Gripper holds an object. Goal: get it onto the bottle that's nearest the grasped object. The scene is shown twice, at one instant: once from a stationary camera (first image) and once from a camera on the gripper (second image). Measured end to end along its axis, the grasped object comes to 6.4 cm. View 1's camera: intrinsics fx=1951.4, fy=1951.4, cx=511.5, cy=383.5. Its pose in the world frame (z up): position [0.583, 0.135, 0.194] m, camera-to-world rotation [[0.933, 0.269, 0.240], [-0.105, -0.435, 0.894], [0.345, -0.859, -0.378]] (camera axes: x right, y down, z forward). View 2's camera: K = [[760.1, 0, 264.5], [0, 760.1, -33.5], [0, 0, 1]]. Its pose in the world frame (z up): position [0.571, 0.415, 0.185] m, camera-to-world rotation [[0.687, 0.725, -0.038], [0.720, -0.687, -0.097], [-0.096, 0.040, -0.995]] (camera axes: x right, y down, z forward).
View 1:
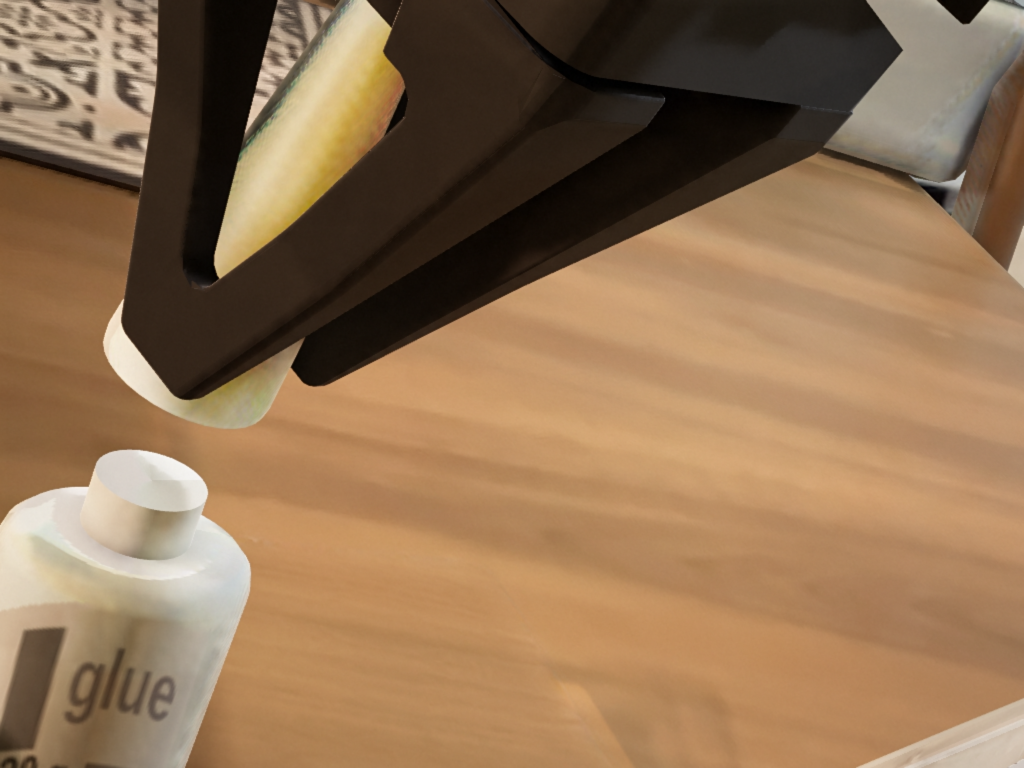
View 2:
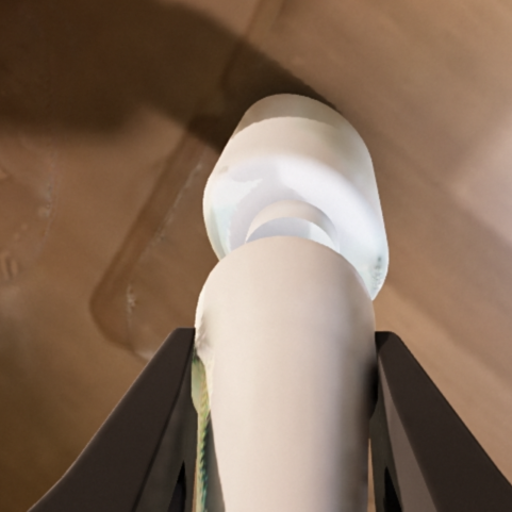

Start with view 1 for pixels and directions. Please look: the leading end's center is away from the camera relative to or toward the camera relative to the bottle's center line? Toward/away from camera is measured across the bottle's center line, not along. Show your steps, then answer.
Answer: View 1: leading end at (185, 374), bottle at (152, 480)
View 2: leading end at (285, 311), bottle at (289, 264)
Let g be the gap along the axis, d the offset away from view 1's camera, and s the offset to the right in view 1
s ≈ -0.2 mm
In view 1 it looks 14.8 mm out along the axis: 0.88 g + 0.48 d = 14.8
In view 2 it looks 6.0 mm out along the axis: 0.41 g - 0.67 d + 0.63 s = 6.0
Solving: g = 16.3 mm, d = 0.9 mm
So: Away
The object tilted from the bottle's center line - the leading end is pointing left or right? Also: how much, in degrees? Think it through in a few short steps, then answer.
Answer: Leading end at (185, 374)
50 mm back along its center line: (358, 62)
If it were straight, that would be at (299, 27)
The difference has a component of 67.1 px right
At about 8.17 px/mm, that's 67.1 / 8.17 = 8.2 mm
Its tail end leans asin(8.2 / 50) = 9° that way, so its leading end points left
So: 9 degrees left
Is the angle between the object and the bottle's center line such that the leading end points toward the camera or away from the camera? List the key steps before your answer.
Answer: If it were straight, the object would be seen about 65° from end-on
It's seen about 61° from end-on
Its tail end leans 65 - 61 = 4° toward the camera, so its leading end points away from the camera
So: Away
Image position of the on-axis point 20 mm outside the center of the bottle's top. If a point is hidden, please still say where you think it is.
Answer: (193, 353)
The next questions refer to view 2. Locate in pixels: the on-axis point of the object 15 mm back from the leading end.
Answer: (283, 392)
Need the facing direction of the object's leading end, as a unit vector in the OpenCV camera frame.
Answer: [0.05, -0.21, 0.98]
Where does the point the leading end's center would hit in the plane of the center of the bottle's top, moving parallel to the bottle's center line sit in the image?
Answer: (292, 261)
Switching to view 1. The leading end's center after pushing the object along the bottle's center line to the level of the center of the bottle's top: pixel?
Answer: (151, 477)
